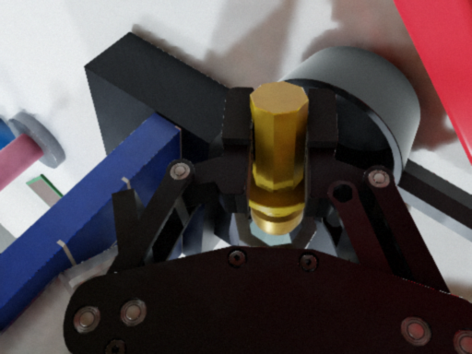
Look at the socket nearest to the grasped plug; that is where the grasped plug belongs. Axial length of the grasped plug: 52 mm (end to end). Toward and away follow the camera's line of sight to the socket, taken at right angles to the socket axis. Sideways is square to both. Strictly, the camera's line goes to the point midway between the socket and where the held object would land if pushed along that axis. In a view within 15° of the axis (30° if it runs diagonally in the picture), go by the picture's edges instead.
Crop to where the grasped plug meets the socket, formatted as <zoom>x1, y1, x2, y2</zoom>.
<zoom>170, 70, 420, 320</zoom>
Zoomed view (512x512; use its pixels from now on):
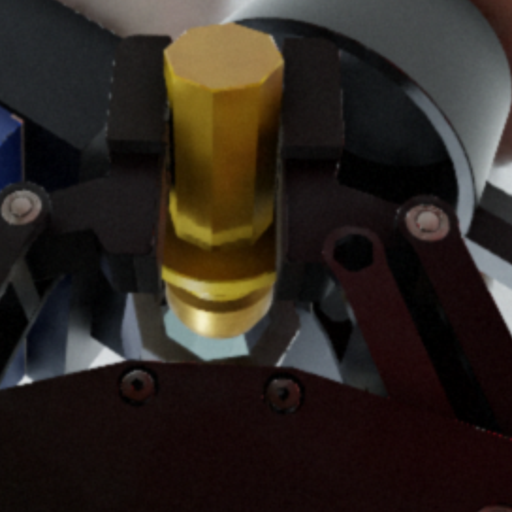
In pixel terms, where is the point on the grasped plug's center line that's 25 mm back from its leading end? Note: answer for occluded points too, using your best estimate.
(220, 201)
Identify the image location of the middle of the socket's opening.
(215, 305)
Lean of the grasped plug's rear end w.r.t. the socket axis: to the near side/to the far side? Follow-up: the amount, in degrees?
9° to the far side
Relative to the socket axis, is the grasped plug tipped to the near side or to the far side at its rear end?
Far side
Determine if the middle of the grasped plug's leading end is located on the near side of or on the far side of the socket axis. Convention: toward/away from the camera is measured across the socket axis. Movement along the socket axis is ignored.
Near side
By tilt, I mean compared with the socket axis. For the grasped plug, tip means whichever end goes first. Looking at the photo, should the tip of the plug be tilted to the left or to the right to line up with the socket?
To the left.
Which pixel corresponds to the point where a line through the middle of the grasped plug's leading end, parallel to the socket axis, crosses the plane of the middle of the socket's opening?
(215, 315)
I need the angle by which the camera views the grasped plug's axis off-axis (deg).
40
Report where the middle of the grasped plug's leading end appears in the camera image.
(218, 306)
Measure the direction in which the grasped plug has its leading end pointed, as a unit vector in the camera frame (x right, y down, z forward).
[0.05, 0.71, 0.70]
